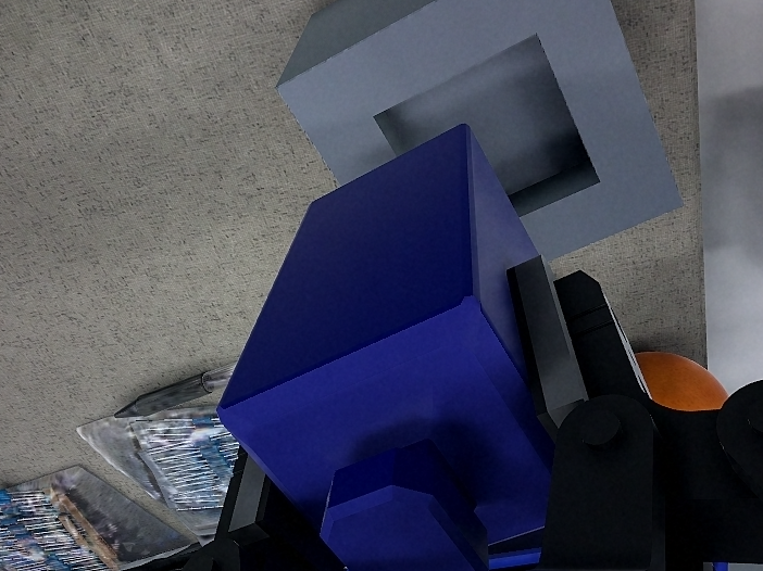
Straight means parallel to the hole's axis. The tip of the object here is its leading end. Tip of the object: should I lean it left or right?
Left.
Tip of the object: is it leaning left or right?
Right.
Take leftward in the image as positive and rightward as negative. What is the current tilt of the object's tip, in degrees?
-2°
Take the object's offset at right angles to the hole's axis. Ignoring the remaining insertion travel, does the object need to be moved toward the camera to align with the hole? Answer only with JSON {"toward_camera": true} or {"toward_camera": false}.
{"toward_camera": true}
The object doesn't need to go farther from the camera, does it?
No, it doesn't.
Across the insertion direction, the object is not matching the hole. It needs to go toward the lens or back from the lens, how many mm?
Toward the lens, 5.5 mm.
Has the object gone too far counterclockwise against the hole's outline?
Yes
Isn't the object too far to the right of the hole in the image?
No
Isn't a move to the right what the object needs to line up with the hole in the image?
Yes
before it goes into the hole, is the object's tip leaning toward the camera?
no
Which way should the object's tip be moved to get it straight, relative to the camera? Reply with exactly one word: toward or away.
toward
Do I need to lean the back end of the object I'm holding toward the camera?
No.
